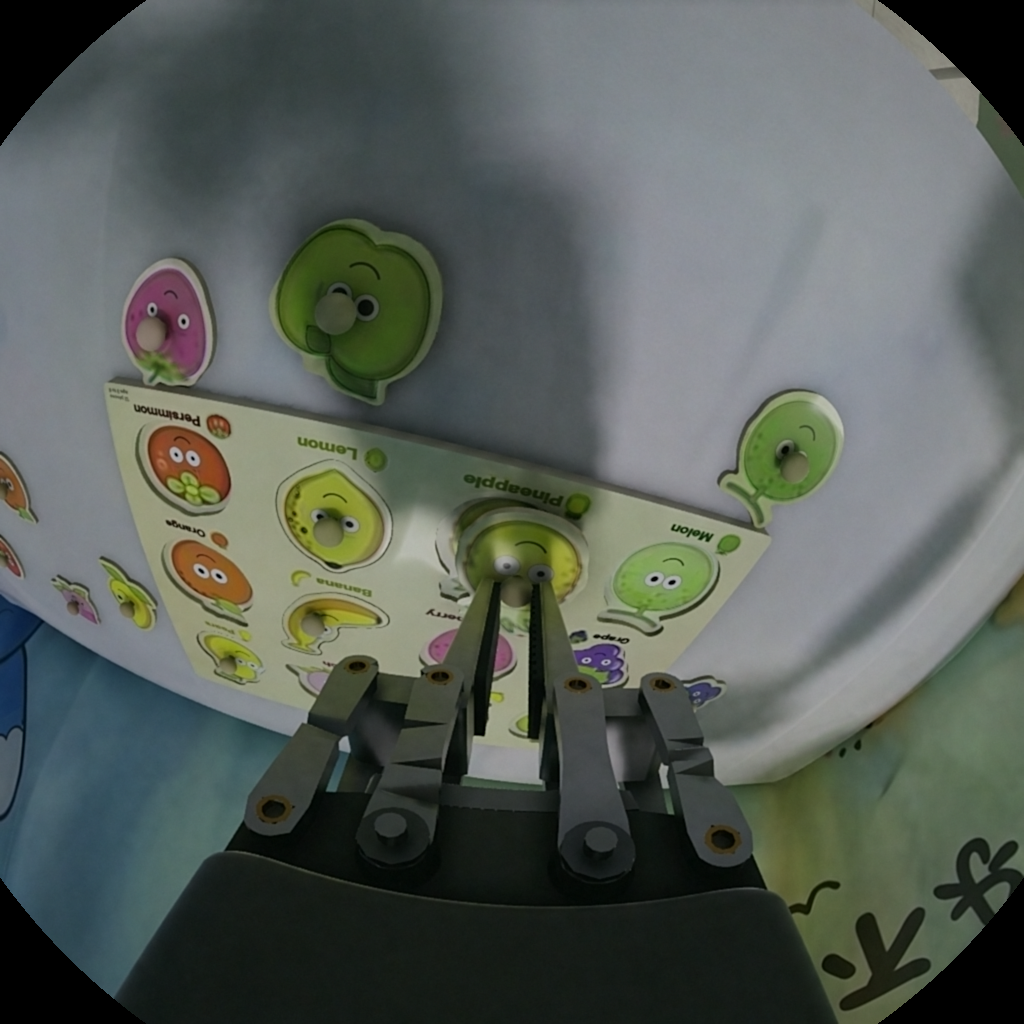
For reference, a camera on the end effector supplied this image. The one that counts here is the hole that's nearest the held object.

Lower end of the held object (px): [518, 576]
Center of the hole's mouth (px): [495, 563]
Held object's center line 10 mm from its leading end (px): [517, 594]
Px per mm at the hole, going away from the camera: 1.8
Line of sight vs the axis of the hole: 43°
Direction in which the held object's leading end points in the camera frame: [0.06, -0.55, 0.83]
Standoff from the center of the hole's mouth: 9.8 mm
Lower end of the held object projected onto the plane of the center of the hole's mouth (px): [518, 559]
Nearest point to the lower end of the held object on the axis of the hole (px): [494, 580]
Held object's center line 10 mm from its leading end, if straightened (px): [518, 595]

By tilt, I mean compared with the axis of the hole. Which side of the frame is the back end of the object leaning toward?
Left

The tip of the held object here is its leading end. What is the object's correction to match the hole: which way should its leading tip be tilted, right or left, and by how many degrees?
Left, 4 degrees

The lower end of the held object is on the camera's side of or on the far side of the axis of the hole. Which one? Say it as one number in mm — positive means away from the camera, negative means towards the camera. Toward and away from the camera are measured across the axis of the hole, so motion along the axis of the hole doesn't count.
-2.2

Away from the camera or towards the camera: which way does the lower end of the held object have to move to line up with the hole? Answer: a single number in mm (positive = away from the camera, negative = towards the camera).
2.2

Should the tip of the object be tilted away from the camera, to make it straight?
No

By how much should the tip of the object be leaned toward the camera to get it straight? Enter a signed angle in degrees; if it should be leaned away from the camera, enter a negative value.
3°
